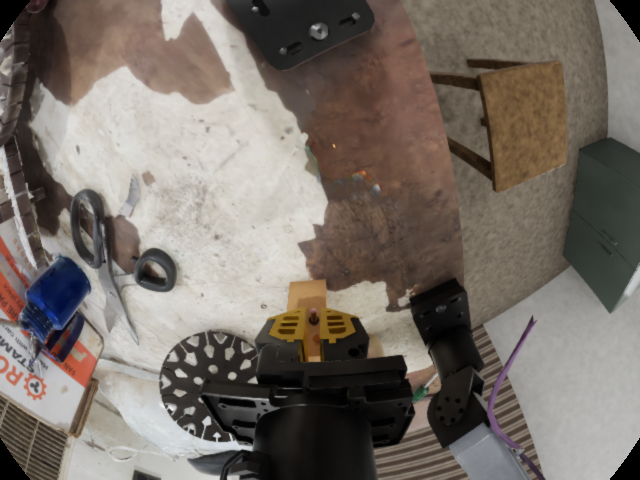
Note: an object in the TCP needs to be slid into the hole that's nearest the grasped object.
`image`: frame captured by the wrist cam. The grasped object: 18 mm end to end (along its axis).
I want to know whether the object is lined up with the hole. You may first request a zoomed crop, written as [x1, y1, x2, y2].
[270, 270, 370, 370]
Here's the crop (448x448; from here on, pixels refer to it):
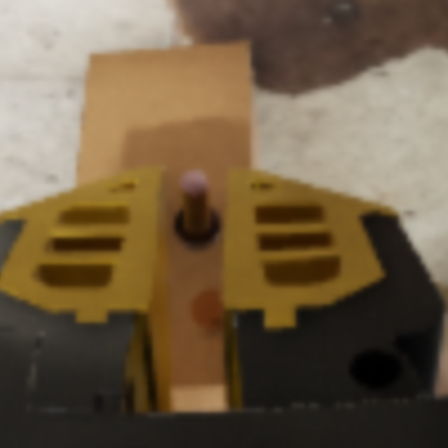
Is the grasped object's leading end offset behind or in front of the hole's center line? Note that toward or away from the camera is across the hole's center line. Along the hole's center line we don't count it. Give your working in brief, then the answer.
Leading end at (197, 231), hole at (214, 309)
Gap along the axis ≈ 22.2 mm
Pushed straight in, it lands at (211, 297)
Its miss has a component of 11.6 px away from the viewer
Scale that way ≈ 4.33 px/mm
Offset = 11.6 / 4.33 = 2.7 mm
Answer: Behind
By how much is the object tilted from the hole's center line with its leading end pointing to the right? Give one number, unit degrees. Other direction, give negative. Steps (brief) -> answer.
Leading end at (197, 231)
10 mm back along its center line: (195, 205)
If it were straight, that would be at (191, 197)
The difference has a component of 2.5 px to the right
At about 5.9 px/mm, that's 2.5 / 5.9 = 0.4 mm
Its back end leans asin(0.4 / 10) = 2° that way, so its leading end points to the left
Answer: -2
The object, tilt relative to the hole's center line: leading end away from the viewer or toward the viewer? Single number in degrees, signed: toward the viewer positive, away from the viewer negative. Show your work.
Leading end at (197, 231)
10 mm back along its center line: (195, 205)
If it were straight, that would be at (191, 197)
The difference has a component of 8.5 px toward the viewer
At about 4.59 px/mm, that's 8.5 / 4.59 = 1.9 mm
Its back end leans asin(1.9 / 10) = 11° that way, so its leading end points away from the viewer
Answer: -11
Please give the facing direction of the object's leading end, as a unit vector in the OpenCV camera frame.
[0.02, 0.69, 0.72]
